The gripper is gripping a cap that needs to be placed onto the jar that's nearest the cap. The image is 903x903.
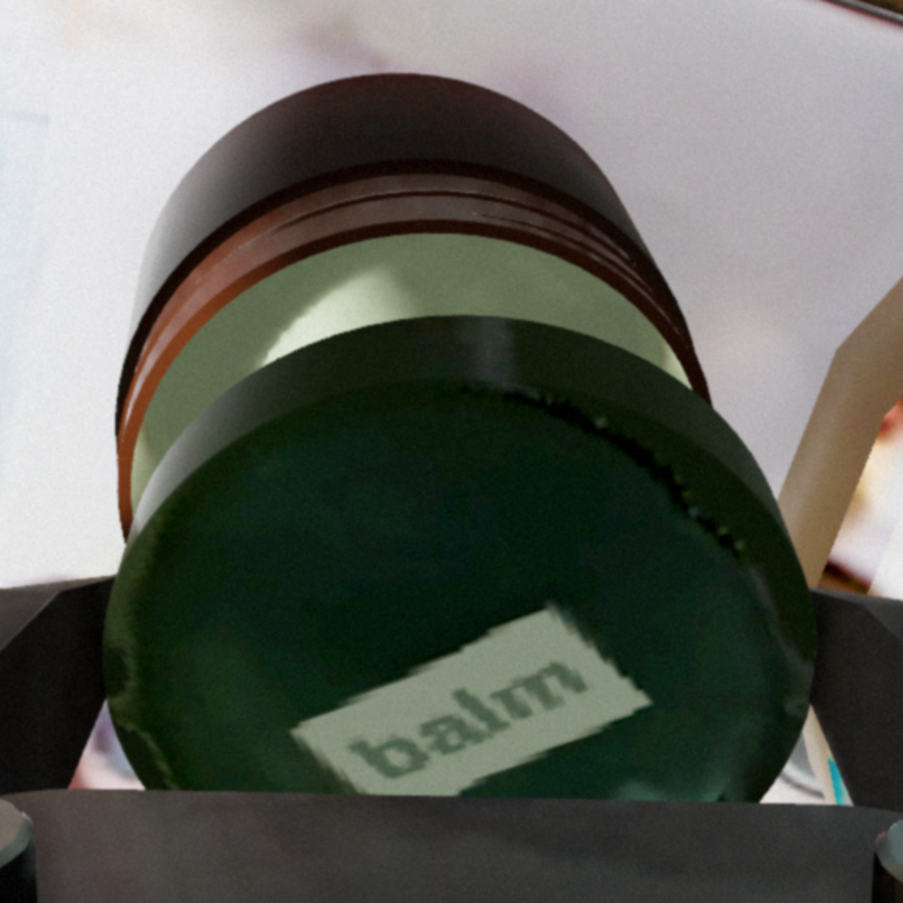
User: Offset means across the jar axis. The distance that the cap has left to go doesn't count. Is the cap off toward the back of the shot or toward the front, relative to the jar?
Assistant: Toward the back
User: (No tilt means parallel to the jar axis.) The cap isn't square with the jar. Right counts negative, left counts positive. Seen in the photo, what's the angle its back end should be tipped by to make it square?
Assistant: -5°
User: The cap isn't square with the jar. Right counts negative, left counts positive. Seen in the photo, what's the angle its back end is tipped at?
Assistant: 5°
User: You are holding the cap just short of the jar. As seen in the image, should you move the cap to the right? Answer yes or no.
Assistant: No
